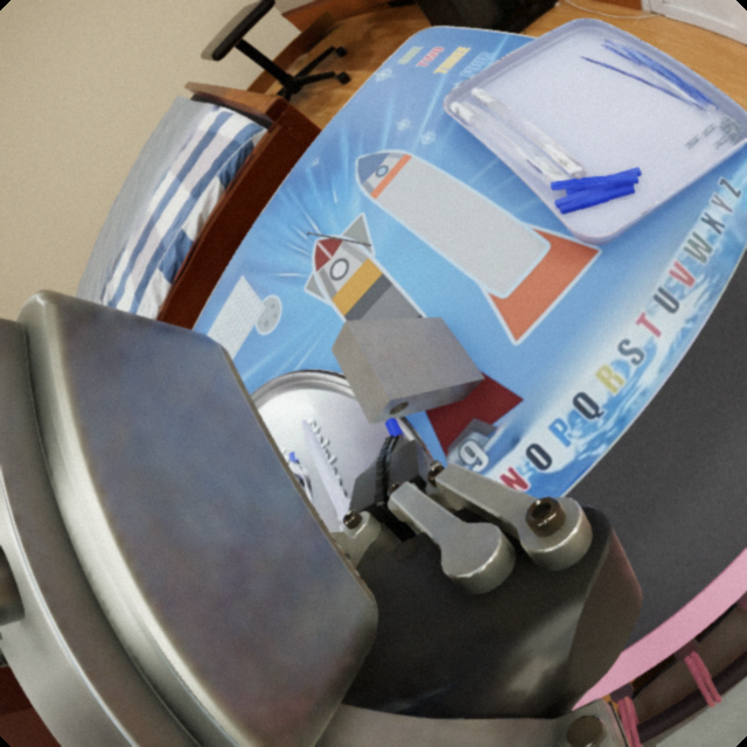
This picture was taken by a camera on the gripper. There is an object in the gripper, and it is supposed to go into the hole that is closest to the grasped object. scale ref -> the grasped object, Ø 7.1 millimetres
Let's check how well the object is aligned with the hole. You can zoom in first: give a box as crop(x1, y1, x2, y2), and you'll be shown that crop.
crop(330, 350, 450, 470)
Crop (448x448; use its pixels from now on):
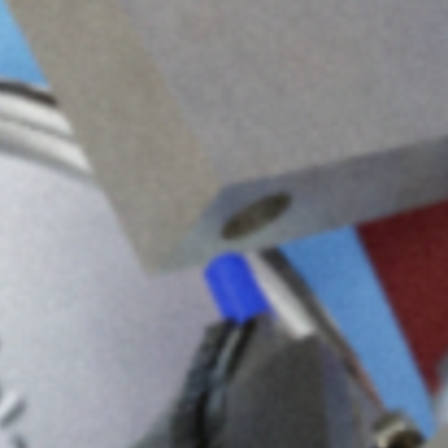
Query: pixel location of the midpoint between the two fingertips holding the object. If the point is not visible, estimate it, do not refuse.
x=261, y=333
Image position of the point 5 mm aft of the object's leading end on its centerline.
x=237, y=293
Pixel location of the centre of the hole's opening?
x=256, y=216
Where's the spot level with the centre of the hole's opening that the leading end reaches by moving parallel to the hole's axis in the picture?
x=207, y=237
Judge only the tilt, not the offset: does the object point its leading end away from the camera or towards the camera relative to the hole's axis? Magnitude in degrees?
away, 6 deg
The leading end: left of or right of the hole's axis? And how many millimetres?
left, 6.7 mm
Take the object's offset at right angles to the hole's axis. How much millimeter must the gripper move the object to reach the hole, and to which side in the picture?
6.7 mm to the right
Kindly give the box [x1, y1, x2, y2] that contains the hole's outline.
[219, 192, 292, 239]
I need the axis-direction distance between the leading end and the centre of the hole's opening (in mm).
3.7 mm
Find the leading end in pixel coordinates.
x=221, y=260
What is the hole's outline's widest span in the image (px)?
82 px
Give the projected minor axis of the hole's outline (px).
26 px
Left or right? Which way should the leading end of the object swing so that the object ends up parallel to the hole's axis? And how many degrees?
left, 2 deg
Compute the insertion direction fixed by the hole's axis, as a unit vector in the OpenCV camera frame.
[-0.44, -0.78, 0.44]
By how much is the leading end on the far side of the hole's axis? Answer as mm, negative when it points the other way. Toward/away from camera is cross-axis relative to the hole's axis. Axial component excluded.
-2.3
